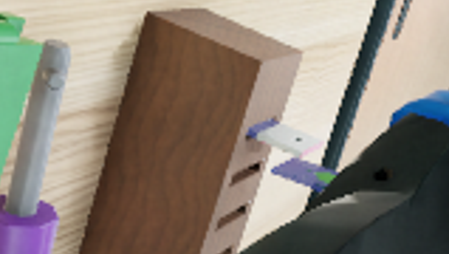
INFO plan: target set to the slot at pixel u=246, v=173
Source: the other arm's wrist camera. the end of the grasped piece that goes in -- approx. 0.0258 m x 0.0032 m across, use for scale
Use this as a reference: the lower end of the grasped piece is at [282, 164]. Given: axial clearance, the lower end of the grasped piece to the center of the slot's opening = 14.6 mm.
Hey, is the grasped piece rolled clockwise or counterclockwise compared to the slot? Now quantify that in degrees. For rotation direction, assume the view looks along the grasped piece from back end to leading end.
Clockwise, 1°
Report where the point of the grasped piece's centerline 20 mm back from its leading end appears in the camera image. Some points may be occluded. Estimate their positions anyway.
[322, 179]
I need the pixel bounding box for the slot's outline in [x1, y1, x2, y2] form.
[229, 160, 261, 186]
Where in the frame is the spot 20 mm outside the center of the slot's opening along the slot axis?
[285, 189]
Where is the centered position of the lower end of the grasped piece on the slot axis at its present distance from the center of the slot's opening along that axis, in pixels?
[274, 185]
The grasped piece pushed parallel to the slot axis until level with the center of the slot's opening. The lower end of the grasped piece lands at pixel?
[253, 152]
